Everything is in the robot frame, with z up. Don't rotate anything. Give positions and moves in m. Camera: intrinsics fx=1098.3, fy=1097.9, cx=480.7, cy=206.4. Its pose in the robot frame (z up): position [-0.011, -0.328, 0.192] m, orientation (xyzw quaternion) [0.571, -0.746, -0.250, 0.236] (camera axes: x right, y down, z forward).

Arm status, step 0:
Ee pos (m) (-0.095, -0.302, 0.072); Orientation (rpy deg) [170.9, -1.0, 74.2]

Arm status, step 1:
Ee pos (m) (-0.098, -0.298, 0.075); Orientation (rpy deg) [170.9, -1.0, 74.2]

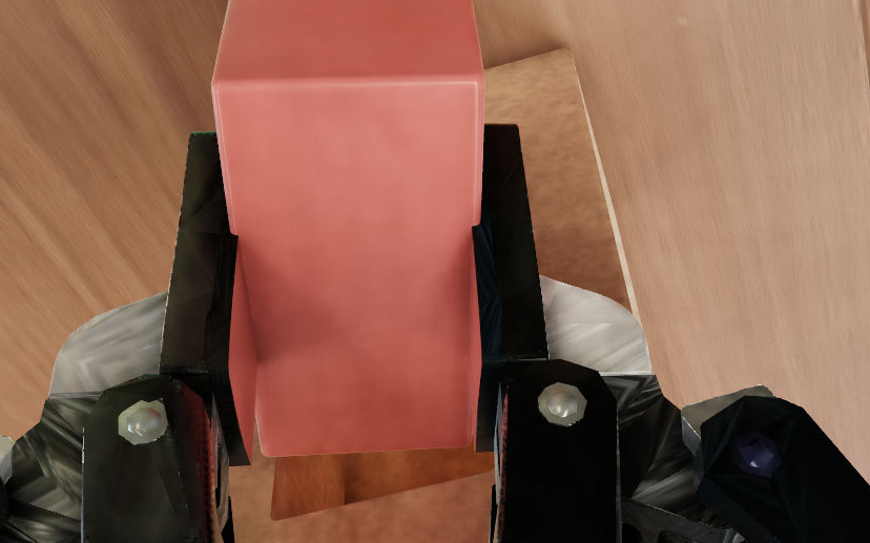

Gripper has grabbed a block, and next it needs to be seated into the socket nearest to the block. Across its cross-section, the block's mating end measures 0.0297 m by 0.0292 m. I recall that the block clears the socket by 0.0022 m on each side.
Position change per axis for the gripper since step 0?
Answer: (-0.003, 0.004, 0.003)
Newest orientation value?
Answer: [170.9, -1.0, 74.2]
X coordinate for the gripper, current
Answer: -0.098 m
